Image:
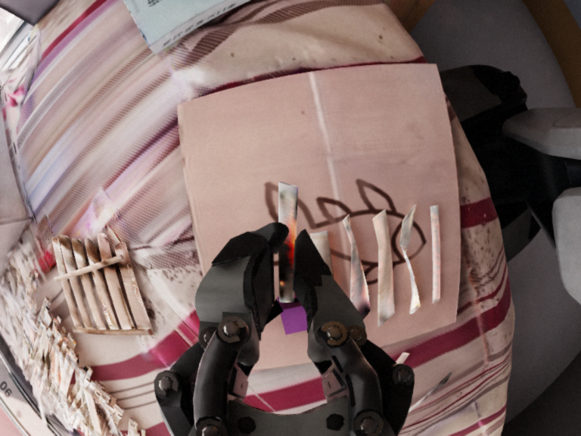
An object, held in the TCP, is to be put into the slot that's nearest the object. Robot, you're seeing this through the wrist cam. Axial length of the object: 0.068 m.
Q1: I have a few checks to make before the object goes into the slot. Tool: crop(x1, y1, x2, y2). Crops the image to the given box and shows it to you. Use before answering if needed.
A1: crop(240, 210, 340, 310)
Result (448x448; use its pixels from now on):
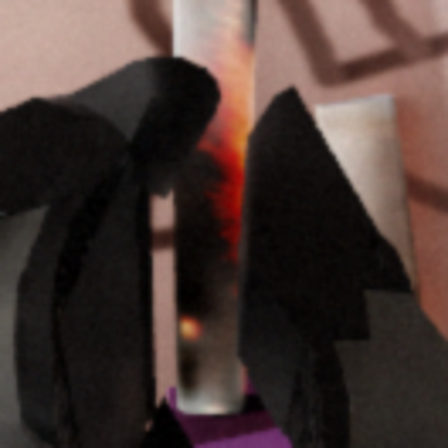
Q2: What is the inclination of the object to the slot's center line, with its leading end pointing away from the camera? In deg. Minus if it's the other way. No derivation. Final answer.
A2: -4
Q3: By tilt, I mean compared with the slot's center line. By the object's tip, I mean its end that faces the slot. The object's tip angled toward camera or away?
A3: toward
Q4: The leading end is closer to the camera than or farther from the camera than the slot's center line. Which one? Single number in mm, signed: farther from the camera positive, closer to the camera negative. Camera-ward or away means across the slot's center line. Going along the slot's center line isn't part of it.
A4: -1.5
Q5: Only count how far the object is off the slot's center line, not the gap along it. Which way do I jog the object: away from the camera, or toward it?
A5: away
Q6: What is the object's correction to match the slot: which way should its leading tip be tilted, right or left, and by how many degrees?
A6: Right, 10 degrees
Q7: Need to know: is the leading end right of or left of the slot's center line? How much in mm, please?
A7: 4.1 mm left
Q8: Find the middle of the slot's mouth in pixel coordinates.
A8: x=243, y=404
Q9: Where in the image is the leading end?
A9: x=211, y=409
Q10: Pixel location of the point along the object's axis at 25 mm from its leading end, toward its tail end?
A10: x=215, y=245
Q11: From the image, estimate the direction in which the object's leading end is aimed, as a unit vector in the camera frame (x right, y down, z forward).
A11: [-0.02, 0.92, 0.38]
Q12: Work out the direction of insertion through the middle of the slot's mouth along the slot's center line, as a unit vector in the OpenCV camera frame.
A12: [0.14, 0.88, 0.46]
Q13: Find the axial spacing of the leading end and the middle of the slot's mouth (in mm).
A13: 1.8
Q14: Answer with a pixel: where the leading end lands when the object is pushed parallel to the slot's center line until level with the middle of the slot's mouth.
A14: x=213, y=419
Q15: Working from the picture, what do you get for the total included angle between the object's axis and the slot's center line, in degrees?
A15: 11
